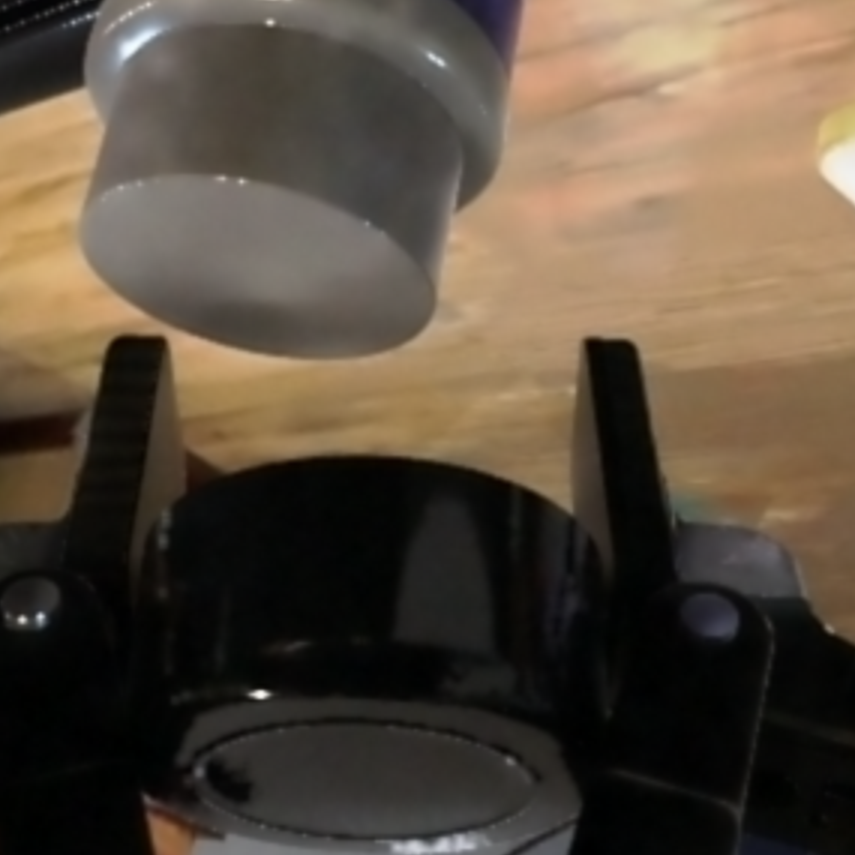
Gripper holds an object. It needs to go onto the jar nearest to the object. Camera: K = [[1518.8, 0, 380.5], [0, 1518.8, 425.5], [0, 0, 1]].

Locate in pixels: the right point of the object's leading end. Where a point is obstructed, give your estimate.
(594, 594)
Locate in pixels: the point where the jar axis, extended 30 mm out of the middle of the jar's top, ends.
(194, 543)
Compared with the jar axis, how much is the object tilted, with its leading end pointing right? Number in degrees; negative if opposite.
-7
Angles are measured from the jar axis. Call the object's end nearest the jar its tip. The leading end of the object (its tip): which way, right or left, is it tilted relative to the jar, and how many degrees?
Left, 7°
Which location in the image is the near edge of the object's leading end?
(404, 454)
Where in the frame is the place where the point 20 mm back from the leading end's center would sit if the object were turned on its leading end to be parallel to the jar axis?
(334, 774)
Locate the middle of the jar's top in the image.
(256, 279)
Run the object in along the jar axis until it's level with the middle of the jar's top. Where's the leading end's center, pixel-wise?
(421, 305)
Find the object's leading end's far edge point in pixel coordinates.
(347, 663)
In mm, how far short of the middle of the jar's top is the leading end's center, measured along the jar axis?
29.8 mm
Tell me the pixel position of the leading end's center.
(372, 572)
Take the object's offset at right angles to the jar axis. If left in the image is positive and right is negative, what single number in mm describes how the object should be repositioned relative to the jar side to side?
+17.7 mm
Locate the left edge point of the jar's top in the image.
(75, 240)
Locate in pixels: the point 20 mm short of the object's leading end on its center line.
(364, 768)
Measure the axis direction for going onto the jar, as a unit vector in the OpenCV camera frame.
[0.17, -0.91, 0.38]
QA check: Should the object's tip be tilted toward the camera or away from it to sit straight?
The tip should be tilted 11° toward the camera.
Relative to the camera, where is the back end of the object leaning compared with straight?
Toward the camera
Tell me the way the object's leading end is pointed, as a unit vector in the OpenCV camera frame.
[0.03, -0.84, 0.54]
